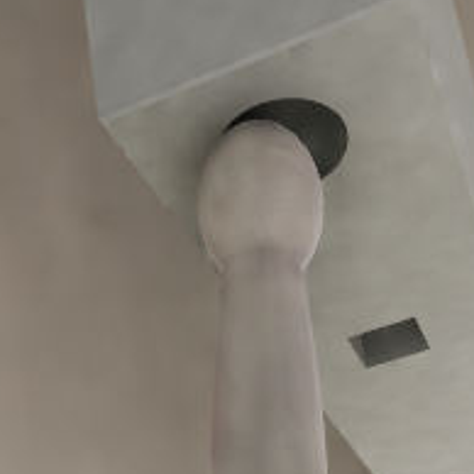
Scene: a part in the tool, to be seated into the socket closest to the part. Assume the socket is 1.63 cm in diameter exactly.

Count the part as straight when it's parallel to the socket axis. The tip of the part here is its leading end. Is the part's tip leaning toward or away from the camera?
It's leaning toward the camera.
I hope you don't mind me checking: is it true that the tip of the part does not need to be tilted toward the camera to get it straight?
Yes
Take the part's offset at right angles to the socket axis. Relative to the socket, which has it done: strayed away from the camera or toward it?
toward
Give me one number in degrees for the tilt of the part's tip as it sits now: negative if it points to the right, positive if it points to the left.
-6°
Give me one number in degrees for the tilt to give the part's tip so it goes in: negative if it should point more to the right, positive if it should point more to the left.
+6°
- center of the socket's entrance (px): x=282, y=148
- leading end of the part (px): x=258, y=130
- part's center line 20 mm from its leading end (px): x=262, y=293
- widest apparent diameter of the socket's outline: 134 px
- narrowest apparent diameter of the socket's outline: 93 px
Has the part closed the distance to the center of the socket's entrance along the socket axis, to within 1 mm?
yes
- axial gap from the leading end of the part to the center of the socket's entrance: 0.5 mm
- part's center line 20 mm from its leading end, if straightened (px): x=280, y=287
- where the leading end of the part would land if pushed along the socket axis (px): x=258, y=126
